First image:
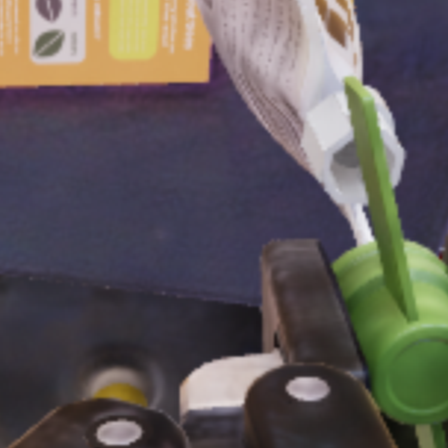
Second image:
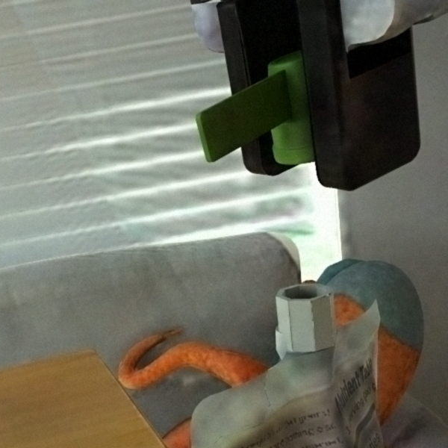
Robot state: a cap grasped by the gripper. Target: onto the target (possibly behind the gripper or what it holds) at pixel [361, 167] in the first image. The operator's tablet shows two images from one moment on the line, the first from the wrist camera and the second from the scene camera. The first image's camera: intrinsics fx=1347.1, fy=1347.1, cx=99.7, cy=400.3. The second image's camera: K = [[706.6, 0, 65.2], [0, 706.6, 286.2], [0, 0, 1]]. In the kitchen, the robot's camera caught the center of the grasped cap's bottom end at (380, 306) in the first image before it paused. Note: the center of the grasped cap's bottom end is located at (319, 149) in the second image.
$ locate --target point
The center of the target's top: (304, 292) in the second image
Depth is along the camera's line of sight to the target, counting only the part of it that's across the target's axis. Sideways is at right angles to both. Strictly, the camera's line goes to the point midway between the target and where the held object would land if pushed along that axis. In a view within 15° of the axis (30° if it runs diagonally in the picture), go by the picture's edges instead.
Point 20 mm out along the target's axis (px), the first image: (398, 237)
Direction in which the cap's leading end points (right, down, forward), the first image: [-0.09, -0.46, 0.88]
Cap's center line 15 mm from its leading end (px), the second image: (304, 78)
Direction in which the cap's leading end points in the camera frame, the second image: [0.32, 0.89, 0.32]
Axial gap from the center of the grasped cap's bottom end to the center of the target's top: 31.5 mm
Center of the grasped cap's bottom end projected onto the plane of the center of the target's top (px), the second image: (330, 293)
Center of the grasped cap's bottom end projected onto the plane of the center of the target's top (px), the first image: (325, 187)
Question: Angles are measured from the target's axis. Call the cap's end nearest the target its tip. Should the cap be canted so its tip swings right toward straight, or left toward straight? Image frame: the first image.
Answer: Right
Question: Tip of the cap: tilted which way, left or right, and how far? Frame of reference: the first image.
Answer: 5° to the left
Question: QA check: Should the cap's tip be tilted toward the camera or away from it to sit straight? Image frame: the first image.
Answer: The tip should be tilted 8° toward the camera.
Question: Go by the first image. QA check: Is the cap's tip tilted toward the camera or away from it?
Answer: The tip is tilted 8° away from the camera.
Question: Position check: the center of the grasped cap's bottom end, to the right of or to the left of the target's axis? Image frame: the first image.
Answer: Left
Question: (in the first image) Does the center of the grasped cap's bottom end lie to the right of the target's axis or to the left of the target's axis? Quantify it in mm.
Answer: 5.8 mm left
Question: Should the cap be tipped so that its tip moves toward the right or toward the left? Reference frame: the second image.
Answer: Its tip should move toward the left.
